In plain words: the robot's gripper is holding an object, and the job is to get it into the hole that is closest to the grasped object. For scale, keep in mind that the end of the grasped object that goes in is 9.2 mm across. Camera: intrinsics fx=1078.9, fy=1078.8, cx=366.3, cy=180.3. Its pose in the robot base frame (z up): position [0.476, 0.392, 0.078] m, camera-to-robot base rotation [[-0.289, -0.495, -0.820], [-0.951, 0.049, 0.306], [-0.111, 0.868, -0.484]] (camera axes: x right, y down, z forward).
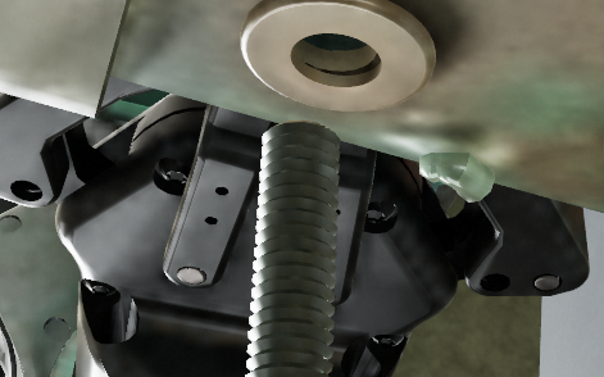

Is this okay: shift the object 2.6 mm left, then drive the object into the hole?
No. That move goes the wrong way. Swing the object's rear end 6° left, pivoting on its leading end. Move the object 2.6 mm right. Then push it straight in.

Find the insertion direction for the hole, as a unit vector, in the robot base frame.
[0.00, 0.00, -1.00]

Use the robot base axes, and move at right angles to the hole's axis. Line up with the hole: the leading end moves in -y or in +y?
-y

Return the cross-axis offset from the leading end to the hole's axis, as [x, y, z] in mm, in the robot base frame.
[-1.3, -2.3, 0.0]

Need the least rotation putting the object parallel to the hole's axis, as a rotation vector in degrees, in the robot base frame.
[-5, 3, 0]
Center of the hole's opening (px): [336, 60]
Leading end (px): [301, 136]
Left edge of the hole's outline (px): [290, 53]
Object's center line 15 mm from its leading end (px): [295, 254]
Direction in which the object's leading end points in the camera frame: [0.02, -0.89, 0.46]
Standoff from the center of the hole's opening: 11.4 mm
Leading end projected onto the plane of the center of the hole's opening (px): [314, 56]
